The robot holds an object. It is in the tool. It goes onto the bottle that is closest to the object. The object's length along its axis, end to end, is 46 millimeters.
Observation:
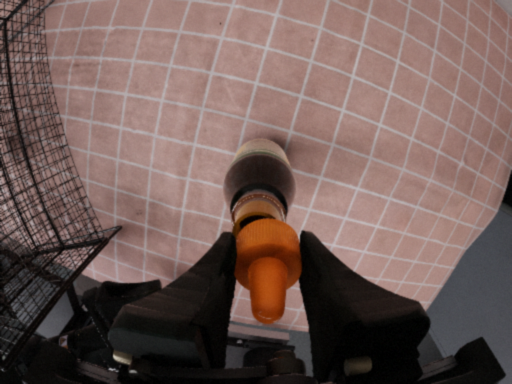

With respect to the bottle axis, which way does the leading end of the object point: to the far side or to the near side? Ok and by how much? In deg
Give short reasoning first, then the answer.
If it were straight, the object would be seen about 32° from end-on
It's seen about 35° from end-on
Its back end leans 35 - 32 = 3° to the far side, so its leading end points to the near side
Answer: near side, 3 degrees
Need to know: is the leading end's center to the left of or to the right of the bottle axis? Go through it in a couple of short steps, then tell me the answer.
Leading end at [267, 245], bottle at [257, 234]
Gap along the axis ≈ 3.3 mm
Pushed straight on, it lands at [267, 242]
Its miss has a component of 10.1 px right
Scale that way ≈ 2.01 px/mm
Offset = 10.1 / 2.01 = 5.0 mm
Answer: right
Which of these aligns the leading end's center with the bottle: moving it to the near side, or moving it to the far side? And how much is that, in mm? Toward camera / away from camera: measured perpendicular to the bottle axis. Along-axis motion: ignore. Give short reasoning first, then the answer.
Leading end at [267, 245], bottle at [257, 234]
Gap along the axis ≈ 3.3 mm
Pushed straight on, it lands at [267, 242]
Its miss has a component of 7.4 px to the far side
Scale that way ≈ 1.72 px/mm
Offset = 7.4 / 1.72 = 4.3 mm
Answer: near side, 4.3 mm
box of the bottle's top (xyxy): [232, 211, 283, 255]
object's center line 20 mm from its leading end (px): [268, 272]
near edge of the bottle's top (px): [257, 211]
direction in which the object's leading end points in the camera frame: [0.02, -0.38, 0.92]
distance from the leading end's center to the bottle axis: 6.6 mm
